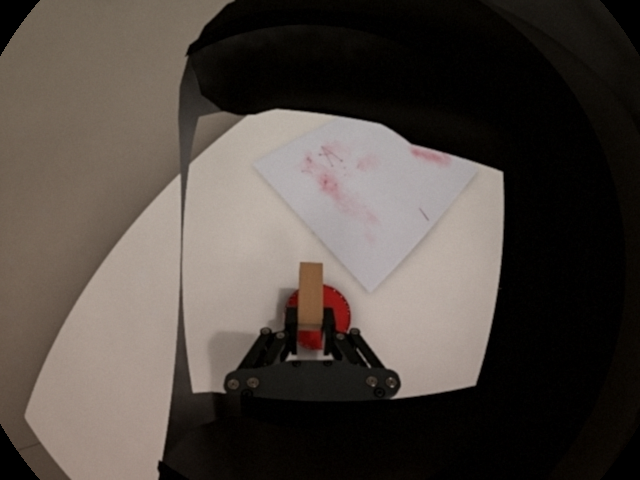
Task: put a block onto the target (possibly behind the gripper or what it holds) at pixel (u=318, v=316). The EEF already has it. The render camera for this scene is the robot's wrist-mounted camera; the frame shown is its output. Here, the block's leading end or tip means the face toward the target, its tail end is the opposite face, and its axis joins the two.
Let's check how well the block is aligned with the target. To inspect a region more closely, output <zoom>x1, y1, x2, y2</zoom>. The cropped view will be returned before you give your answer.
<zoom>220, 240, 390, 410</zoom>
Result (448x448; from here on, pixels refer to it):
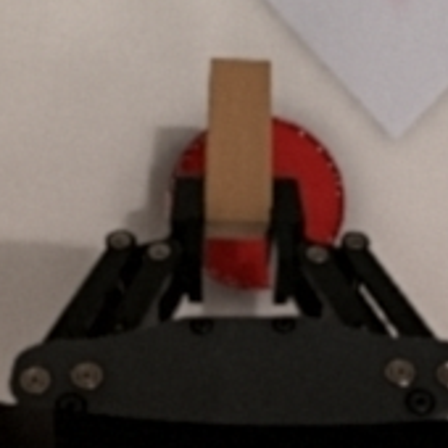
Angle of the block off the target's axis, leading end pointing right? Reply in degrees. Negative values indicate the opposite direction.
5
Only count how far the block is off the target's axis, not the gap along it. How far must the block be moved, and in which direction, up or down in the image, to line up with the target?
8 mm down
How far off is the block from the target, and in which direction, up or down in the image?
8 mm up
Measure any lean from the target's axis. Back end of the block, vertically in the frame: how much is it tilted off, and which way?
8°, up
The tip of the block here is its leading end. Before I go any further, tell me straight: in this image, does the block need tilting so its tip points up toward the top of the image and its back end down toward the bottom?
Yes
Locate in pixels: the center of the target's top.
(260, 200)
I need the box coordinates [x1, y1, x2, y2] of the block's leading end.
[203, 95, 262, 239]
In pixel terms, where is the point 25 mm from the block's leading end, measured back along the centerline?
(238, 141)
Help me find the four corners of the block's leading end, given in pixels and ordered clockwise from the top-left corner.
(208, 95), (262, 97), (261, 239), (203, 238)
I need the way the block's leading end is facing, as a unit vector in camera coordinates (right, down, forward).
[-0.09, 0.48, 0.87]
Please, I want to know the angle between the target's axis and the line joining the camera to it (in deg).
11°
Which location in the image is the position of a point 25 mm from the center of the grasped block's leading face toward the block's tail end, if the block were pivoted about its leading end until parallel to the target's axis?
(247, 154)
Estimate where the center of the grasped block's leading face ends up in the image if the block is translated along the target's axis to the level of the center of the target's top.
(220, 177)
